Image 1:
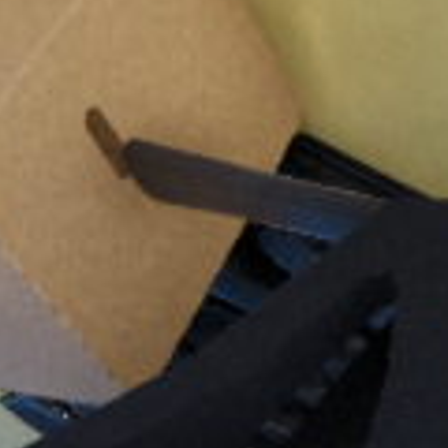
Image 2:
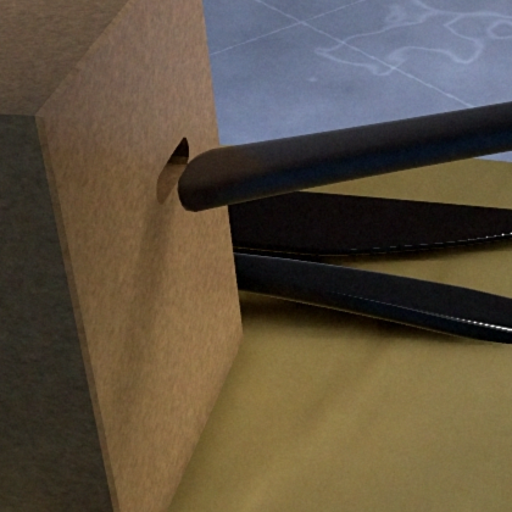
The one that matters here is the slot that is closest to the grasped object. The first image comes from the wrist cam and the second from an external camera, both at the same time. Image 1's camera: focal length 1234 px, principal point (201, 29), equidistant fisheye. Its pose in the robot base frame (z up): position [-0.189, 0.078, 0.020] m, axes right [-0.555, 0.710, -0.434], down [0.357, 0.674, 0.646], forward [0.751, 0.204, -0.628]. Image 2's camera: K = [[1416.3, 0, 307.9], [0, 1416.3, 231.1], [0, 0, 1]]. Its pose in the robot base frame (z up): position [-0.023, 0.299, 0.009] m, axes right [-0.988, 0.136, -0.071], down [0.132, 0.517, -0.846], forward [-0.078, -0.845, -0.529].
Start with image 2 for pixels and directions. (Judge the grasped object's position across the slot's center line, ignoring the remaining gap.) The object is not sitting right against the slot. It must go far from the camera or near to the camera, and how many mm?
Far from the camera, by 5 mm.
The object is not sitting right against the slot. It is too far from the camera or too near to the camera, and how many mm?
Too near to the camera, by 5 mm.
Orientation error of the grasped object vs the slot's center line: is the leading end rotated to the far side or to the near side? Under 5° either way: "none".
Far side
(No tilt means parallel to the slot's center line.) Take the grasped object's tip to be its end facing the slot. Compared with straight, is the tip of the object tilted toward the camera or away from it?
The tip is tilted 7° away from the camera.
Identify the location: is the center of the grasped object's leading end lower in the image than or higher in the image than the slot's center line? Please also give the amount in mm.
Lower, 2 mm
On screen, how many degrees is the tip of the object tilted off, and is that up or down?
12°, down
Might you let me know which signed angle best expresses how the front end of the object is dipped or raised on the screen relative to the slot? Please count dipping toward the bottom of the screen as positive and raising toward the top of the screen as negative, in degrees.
+12°
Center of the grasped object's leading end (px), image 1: (138, 168)
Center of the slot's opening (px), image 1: (109, 143)
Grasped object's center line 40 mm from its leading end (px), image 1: (311, 210)
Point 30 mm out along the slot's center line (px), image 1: (254, 137)
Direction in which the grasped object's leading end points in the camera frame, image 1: [-0.65, -0.06, 0.76]
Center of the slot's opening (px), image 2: (173, 170)
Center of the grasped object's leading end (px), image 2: (188, 182)
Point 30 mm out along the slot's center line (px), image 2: (380, 181)
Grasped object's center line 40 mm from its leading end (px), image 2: (467, 134)
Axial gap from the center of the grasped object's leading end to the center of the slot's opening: 4 mm
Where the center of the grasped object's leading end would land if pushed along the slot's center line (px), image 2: (161, 180)
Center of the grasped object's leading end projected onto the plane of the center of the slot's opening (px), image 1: (121, 168)
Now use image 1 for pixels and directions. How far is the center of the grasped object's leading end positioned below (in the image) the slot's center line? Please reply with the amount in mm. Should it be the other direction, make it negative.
4
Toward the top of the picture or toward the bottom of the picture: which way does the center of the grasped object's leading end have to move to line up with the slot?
Up
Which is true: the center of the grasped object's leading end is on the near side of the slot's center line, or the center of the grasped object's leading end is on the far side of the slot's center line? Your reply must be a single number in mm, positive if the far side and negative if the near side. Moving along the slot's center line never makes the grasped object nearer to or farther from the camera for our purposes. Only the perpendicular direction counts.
3
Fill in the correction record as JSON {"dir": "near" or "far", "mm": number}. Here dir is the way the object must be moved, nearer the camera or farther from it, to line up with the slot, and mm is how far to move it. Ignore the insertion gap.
{"dir": "near", "mm": 3}
